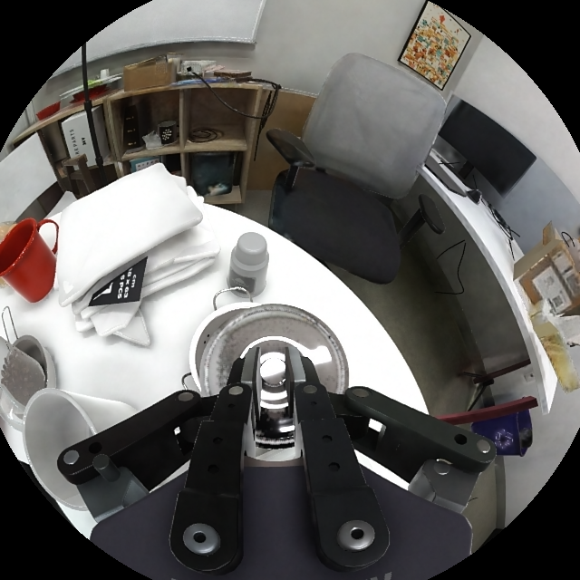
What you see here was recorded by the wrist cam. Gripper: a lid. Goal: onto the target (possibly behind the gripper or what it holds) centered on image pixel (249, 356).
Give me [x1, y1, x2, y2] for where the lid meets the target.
[160, 190, 460, 490]
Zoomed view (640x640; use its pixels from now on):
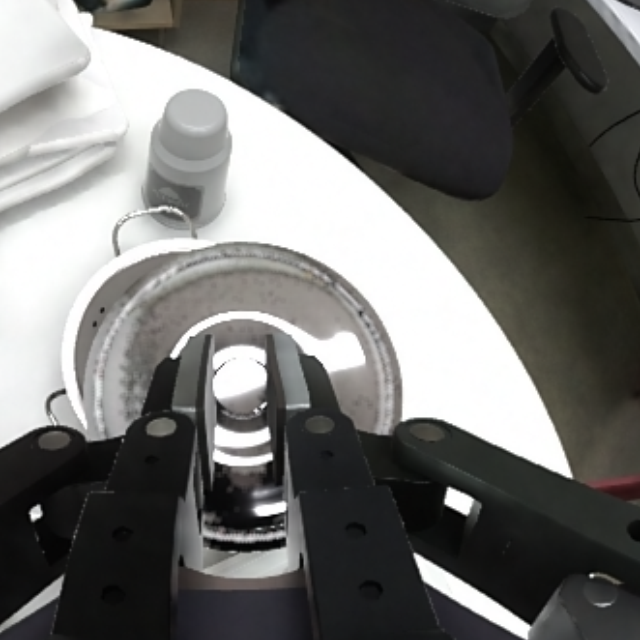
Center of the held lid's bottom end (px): (242, 392)
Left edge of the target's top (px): (62, 338)

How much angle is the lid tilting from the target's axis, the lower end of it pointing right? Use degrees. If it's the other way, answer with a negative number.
10
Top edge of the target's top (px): (199, 238)
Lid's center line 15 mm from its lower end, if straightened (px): (252, 384)
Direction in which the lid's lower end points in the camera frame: [-0.06, 0.45, 0.89]

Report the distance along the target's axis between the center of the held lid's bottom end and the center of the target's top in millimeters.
Hard to tell when looking along the axis: probably 35 to 54 mm. A side view would settle it.
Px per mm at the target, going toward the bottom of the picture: 2.5

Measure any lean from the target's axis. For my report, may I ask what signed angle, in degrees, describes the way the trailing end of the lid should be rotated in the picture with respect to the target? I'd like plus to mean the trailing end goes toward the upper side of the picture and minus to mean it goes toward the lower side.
+4°

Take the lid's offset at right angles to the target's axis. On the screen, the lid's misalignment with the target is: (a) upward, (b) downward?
(b) downward

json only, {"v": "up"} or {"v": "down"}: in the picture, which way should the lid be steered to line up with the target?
{"v": "up"}
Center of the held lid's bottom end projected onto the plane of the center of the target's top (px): (223, 408)
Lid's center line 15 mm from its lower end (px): (242, 388)
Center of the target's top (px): (190, 353)
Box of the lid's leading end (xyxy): [84, 243, 402, 550]

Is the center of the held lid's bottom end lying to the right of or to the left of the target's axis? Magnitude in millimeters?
Right, 13.7 mm
